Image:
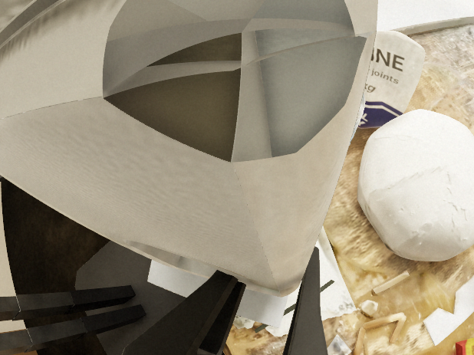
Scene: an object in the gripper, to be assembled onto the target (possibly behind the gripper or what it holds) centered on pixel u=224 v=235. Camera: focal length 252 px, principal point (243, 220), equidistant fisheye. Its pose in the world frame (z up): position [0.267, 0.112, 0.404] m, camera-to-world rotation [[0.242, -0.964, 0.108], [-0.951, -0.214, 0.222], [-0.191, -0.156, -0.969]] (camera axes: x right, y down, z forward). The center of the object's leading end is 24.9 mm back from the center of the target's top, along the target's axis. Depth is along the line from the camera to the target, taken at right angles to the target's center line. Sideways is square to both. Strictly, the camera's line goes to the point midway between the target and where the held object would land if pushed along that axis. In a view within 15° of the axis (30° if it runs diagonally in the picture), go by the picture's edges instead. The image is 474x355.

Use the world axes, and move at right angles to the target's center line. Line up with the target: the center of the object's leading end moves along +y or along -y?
+y
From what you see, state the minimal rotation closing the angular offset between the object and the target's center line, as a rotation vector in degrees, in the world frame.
[2, -12, 0]
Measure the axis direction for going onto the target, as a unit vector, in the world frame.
[0.00, 0.00, -1.00]
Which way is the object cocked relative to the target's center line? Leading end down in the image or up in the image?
down
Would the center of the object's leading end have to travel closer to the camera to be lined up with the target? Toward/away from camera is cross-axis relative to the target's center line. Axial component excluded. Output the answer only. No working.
no
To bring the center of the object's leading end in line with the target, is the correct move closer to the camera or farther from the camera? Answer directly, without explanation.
farther
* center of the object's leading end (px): (240, 212)
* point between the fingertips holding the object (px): (283, 243)
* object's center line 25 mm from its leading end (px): (233, 196)
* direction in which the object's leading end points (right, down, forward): [0.16, 0.35, 0.92]
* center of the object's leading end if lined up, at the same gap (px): (214, 231)
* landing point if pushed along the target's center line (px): (246, 218)
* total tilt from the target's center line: 12 degrees
